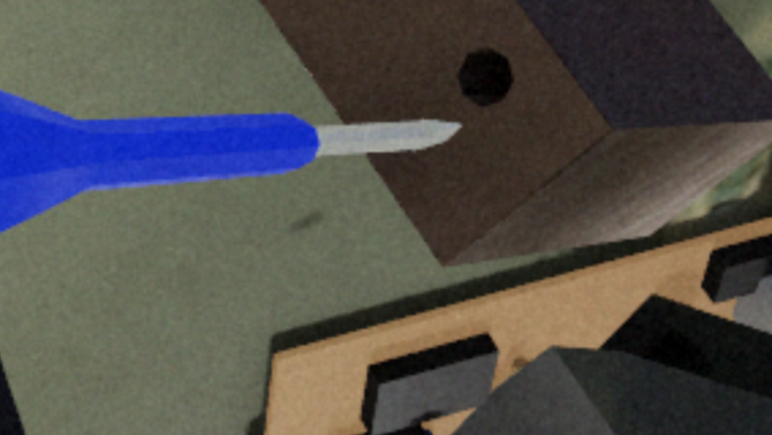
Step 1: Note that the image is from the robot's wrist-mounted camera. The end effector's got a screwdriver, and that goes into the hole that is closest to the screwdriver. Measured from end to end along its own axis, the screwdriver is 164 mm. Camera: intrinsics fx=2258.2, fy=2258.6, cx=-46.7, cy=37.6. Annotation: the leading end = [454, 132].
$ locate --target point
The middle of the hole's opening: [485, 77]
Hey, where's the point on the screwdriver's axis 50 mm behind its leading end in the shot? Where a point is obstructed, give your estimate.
[149, 151]
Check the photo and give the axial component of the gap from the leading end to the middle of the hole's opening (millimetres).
15.3 mm
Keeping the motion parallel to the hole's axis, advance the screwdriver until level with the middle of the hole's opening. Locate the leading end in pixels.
[516, 129]
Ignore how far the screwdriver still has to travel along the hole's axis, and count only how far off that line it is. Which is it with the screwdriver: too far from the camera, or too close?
Too close to the camera, 3.6 mm.
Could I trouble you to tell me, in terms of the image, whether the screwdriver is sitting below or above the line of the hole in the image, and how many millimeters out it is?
Below, 6.0 mm
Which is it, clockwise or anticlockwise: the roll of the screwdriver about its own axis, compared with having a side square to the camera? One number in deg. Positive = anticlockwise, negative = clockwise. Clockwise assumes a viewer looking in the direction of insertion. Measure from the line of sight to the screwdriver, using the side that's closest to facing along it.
34
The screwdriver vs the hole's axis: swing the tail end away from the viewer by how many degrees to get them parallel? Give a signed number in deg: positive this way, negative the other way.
-7
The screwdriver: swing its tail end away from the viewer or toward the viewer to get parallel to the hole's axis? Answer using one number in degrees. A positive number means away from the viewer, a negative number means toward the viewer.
-7
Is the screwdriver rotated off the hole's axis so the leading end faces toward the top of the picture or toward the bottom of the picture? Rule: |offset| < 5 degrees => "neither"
neither
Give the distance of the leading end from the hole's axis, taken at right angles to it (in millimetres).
7.0 mm
